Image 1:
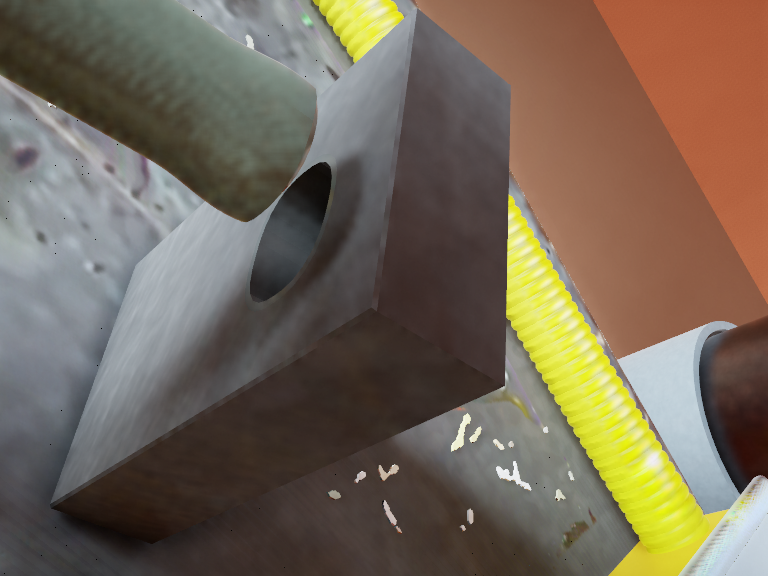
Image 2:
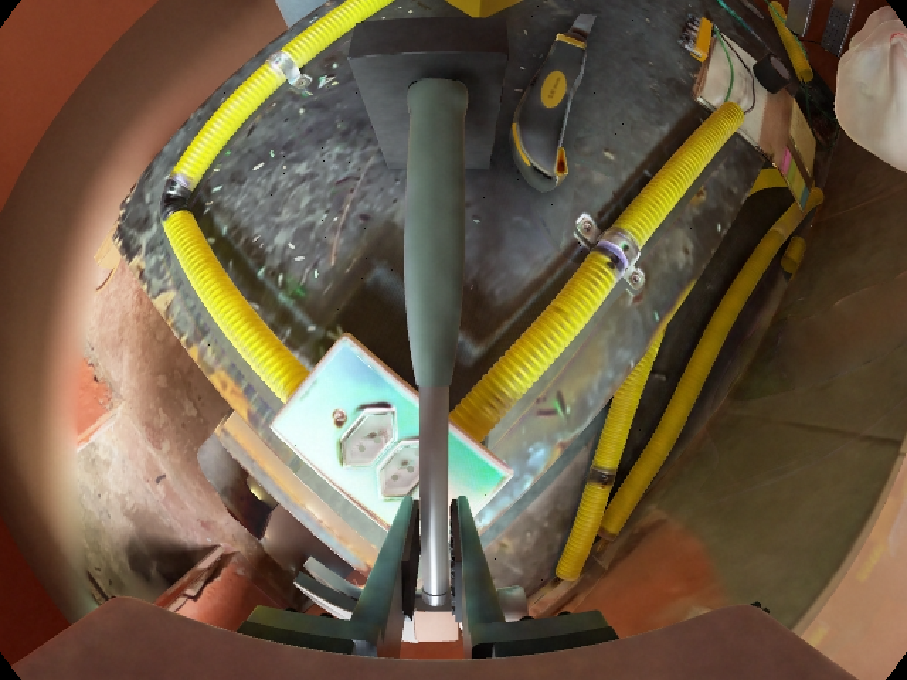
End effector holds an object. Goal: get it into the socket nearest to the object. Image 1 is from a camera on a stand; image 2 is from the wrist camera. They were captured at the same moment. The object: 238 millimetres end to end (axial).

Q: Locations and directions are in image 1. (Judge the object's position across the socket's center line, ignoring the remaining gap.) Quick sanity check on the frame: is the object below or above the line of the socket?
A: Above
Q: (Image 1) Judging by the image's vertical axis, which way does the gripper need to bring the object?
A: Down
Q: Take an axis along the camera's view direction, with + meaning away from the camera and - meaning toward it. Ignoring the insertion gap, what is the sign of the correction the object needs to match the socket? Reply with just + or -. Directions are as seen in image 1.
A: +
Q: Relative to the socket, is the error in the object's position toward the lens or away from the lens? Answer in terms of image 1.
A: Toward the lens
